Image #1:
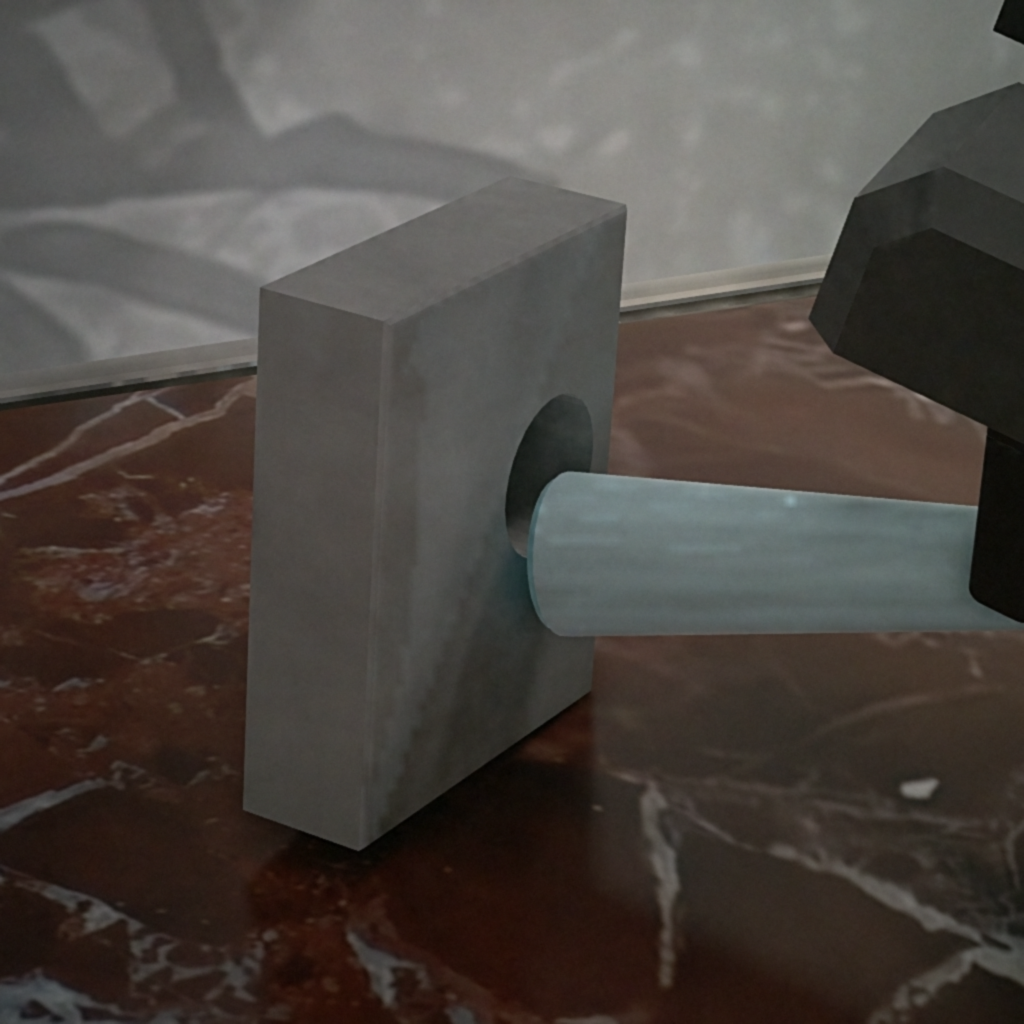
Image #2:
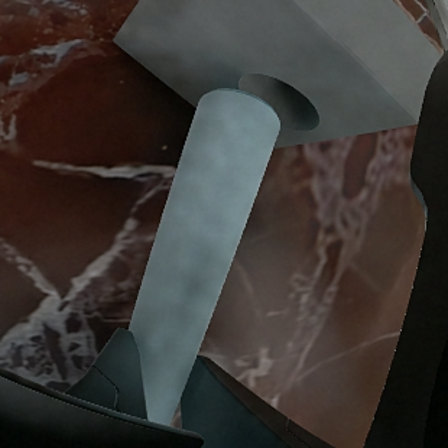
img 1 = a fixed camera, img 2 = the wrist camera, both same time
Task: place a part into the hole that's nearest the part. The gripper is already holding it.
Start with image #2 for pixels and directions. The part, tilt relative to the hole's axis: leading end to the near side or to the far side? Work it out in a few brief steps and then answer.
If it were straight, the part would be seen about 67° from end-on
It's seen about 59° from end-on
Its rear end leans 67 - 59 = 8° to the near side, so its leading end points to the far side
=> Far side
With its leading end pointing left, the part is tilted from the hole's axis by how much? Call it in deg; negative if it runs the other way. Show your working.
Leading end at (241, 109)
50 mm back along its center line: (192, 252)
If it were straight, that would be at (160, 240)
The difference has a component of 33.6 px right
At about 3.47 px/mm, that's 33.6 / 3.47 = 9.7 mm
Its rear end leans asin(9.7 / 50) = 11° that way, so its leading end points left
=> 11
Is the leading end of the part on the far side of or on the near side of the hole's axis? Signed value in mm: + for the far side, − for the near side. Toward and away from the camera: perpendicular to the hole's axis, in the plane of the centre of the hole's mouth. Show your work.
Image #2: leading end at (241, 109), hole at (278, 103)
Image #1: leading end at (550, 553), hole at (549, 475)
Let g be the gap along the axis, d the offset away from image #2's camera, and s the offset to the right in image #2
s ≈ -9.2 mm
In image #2 it looks 7.5 mm out along the axis: 0.9 g + 0.44 d + 0.02 s = 7.5
In image #1 it looks 12.5 mm across the axis (down is positive): 0.7 d - 0.71 s = 12.5
Solving: g = 4.4 mm, d = 8.5 mm
=> 8.5
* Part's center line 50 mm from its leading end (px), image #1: (832, 563)
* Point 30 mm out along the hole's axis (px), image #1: (705, 521)
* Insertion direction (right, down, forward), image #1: [-0.85, -0.25, 0.46]
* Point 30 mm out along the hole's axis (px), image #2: (231, 183)
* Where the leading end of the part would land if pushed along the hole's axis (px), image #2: (247, 98)
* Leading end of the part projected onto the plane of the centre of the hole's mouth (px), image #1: (528, 546)
